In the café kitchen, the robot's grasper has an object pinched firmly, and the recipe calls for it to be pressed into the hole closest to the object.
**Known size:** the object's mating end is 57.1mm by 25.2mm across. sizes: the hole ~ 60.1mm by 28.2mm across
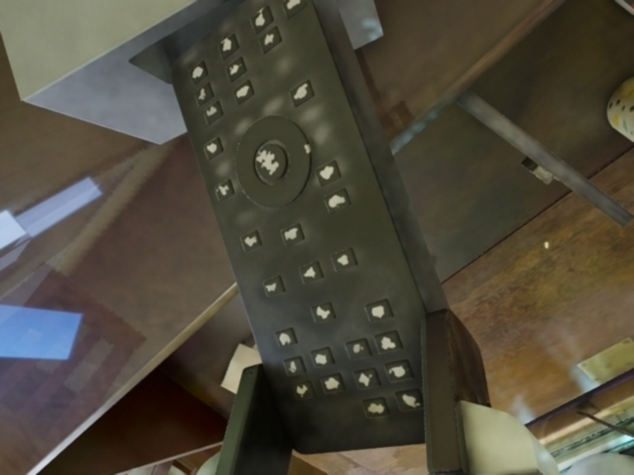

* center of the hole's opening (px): x=224, y=36
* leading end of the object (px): x=247, y=29
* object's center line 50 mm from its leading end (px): x=296, y=170
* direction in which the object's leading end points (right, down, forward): [-0.33, -0.94, 0.10]
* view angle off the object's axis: 57.3°
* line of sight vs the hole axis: 57.9°
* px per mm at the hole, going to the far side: 1.8
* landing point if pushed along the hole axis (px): x=245, y=23
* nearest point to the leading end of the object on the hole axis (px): x=226, y=42

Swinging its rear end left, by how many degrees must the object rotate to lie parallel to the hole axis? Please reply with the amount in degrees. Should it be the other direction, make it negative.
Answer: -0.1

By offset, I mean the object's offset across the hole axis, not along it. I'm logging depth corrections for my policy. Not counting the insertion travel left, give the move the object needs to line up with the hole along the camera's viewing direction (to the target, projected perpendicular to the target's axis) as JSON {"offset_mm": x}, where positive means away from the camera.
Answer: {"offset_mm": 2.9}

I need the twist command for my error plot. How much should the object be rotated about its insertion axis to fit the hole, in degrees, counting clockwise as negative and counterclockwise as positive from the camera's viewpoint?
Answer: -14.9°

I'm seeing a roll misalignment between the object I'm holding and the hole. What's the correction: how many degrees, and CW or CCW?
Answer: 14.9° CW
